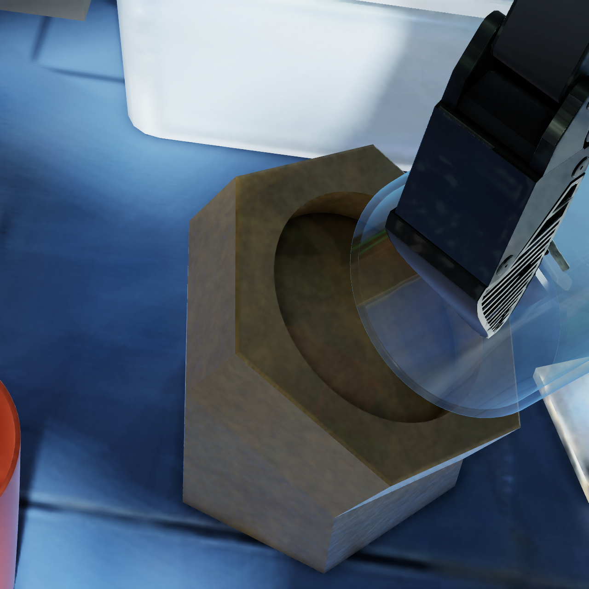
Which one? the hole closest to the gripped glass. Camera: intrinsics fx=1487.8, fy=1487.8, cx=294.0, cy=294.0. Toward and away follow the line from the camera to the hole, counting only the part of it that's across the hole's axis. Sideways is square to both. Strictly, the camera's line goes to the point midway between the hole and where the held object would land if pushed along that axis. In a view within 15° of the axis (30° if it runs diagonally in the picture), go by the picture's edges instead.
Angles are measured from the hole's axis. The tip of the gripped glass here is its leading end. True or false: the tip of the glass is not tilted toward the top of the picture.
False
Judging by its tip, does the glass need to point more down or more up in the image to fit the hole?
down
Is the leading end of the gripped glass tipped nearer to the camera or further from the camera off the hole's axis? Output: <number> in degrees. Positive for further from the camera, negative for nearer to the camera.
6
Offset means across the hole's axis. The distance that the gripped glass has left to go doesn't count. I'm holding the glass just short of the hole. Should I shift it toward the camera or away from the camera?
I should shift it away from the camera.
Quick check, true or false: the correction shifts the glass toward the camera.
False
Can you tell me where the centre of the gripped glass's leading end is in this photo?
[461, 292]
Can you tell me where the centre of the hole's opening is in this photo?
[382, 303]
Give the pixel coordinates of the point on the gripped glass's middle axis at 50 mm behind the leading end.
[573, 224]
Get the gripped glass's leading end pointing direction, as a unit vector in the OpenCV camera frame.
[-0.48, 0.34, 0.81]
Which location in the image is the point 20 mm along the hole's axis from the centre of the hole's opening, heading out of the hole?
[420, 276]
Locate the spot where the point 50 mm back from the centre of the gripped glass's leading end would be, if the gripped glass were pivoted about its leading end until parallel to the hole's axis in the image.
[580, 211]
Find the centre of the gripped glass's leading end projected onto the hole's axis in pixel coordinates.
[461, 246]
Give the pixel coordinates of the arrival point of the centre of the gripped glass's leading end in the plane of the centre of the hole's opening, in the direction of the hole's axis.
[381, 347]
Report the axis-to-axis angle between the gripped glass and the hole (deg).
6 degrees
